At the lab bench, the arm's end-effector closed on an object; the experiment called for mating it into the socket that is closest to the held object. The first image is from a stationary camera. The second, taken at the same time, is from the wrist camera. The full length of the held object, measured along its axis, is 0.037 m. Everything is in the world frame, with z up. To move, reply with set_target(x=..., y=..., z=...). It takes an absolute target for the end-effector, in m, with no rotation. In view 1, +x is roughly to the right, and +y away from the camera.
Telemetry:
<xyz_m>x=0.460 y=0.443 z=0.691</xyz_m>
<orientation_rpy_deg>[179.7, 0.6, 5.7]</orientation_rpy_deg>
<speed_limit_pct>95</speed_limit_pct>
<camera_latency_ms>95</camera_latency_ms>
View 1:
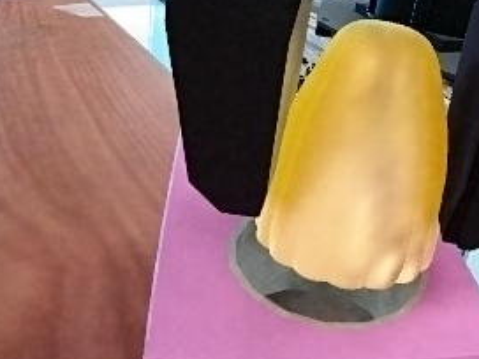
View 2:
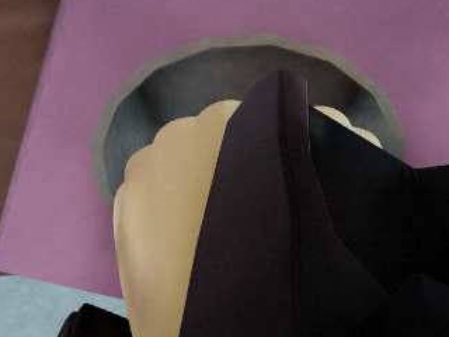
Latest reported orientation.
[179.7, 0.6, 5.7]

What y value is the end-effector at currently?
0.443 m

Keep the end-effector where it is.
set_target(x=0.460, y=0.443, z=0.691)
